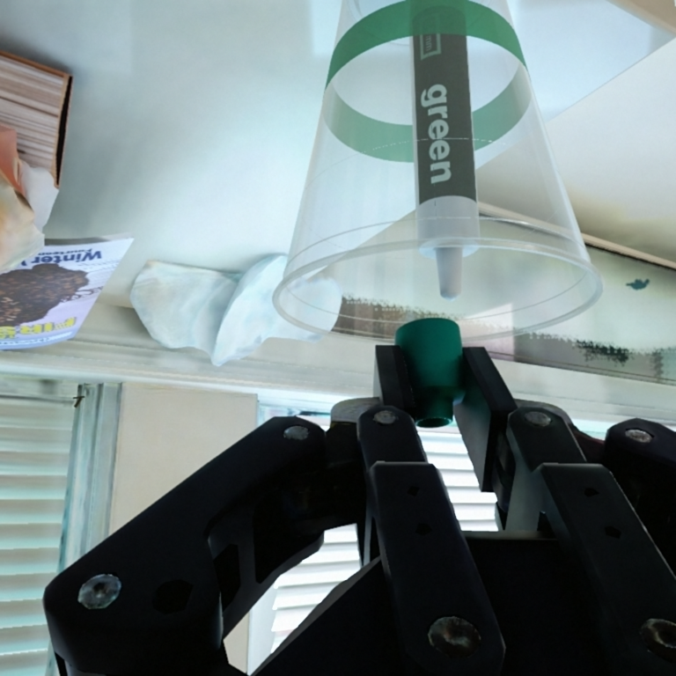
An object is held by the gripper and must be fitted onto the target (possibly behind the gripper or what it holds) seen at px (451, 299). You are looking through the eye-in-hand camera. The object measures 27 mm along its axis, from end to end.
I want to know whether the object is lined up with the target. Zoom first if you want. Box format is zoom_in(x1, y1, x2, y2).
zoom_in(320, 290, 480, 450)
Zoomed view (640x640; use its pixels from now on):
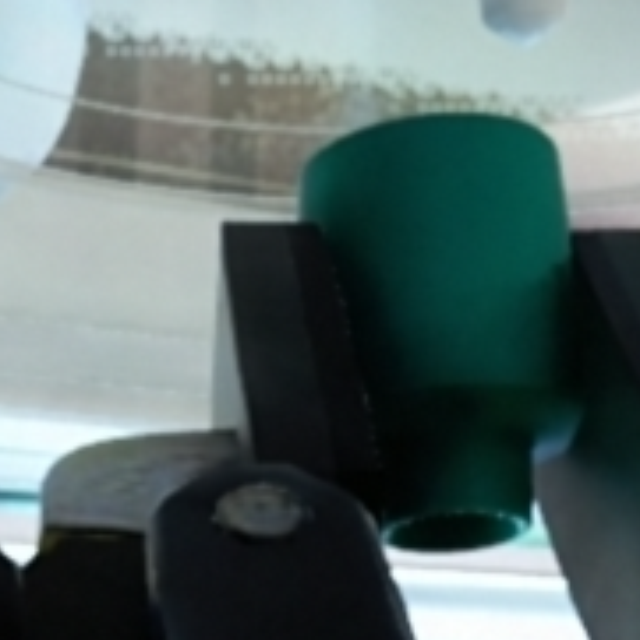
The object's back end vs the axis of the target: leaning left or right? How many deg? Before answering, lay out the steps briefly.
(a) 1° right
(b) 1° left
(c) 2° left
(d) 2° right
Leading end at (426, 163)
20 mm back along its center line: (445, 430)
If it were straight, that would be at (436, 445)
The difference has a component of 10.5 px right
At about 15.05 px/mm, that's 10.5 / 15.05 = 0.7 mm
Its back end leans asin(0.7 / 20) = 2° that way, so its leading end points left
=> d
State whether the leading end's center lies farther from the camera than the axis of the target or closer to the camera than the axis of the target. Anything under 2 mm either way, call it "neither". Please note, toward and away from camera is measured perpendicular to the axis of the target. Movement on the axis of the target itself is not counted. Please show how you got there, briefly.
Leading end at (426, 163), target at (525, 40)
Gap along the axis ≈ 8.4 mm
Pushed straight on, it lands at (422, 49)
Its miss has a component of 4.7 px farther from the camera
Scale that way ≈ 4.31 px/mm
Offset = 4.7 / 4.31 = 1.1 mm
=> neither
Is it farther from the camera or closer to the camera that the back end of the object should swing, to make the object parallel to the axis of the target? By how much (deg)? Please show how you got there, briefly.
If it were straight, the object would be seen about 75° from end-on
It's seen about 63° from end-on
Its back end leans 75 - 63 = 12° closer to the camera, so its leading end points farther from the camera
=> Farther, 12°
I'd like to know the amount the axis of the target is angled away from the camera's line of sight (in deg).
72°
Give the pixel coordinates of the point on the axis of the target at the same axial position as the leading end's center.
(530, 154)
